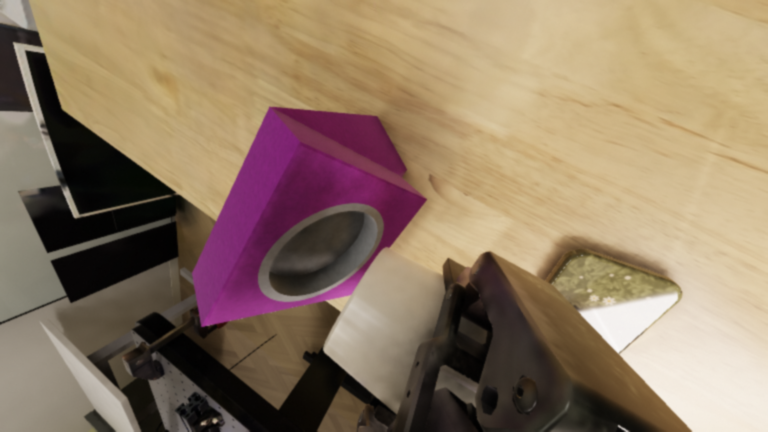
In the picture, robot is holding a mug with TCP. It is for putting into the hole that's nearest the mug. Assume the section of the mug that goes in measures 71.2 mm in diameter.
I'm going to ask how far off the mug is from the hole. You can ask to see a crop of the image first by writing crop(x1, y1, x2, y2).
crop(140, 112, 460, 432)
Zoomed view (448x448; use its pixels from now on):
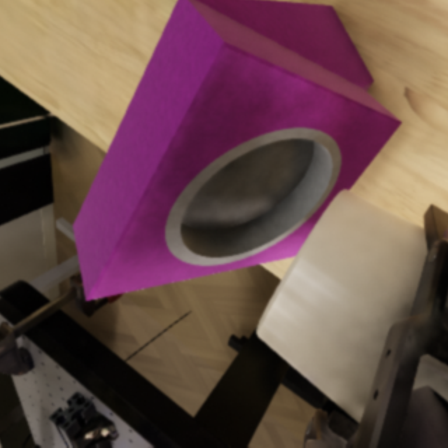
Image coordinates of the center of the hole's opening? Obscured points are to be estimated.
[266, 202]
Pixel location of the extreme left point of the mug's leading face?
[256, 332]
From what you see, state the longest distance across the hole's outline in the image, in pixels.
171
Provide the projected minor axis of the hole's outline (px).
89
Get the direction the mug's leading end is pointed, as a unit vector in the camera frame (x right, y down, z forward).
[-0.86, -0.50, 0.14]
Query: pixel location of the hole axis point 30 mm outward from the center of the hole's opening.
[300, 255]
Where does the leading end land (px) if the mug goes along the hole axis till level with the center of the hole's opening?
[275, 210]
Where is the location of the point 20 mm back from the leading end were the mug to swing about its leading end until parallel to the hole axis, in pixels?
[329, 294]
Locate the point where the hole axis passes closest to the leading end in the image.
[296, 248]
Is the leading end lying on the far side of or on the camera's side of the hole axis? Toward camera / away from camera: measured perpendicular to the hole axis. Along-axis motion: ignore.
far side
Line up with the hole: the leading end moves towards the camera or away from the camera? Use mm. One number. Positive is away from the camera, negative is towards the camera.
-11
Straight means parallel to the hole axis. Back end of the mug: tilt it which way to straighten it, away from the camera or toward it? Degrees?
Toward the camera, 17°
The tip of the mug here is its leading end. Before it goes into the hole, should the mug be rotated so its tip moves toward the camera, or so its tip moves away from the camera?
It should be rotated so its tip moves away from the camera.
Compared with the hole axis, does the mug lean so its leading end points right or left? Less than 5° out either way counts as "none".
left
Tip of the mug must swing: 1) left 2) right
2
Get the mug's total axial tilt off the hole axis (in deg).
28
